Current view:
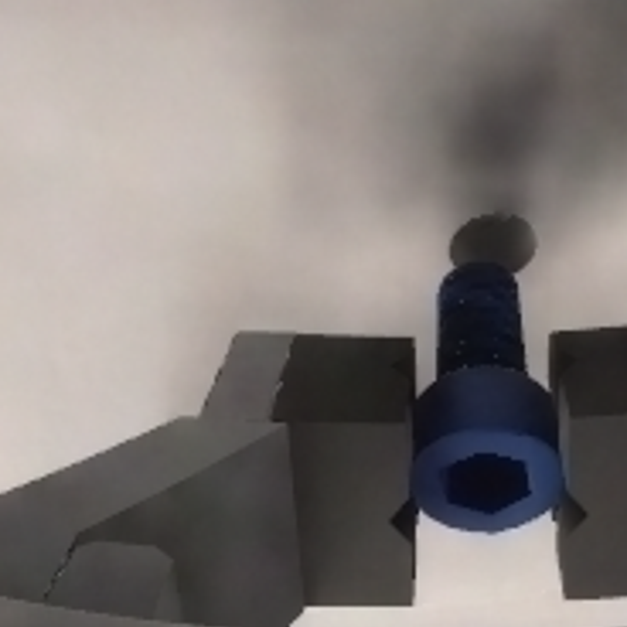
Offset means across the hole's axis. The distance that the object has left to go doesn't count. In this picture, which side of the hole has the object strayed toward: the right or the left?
It has strayed toward the left.

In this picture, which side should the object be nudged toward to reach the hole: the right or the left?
It should be nudged toward the right.

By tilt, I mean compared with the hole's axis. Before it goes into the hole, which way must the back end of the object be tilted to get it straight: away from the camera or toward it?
The back end must be tilted 9° away from the camera.

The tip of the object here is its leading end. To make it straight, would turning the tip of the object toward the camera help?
Yes

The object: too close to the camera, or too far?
Too far

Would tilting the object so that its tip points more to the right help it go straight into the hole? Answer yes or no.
no
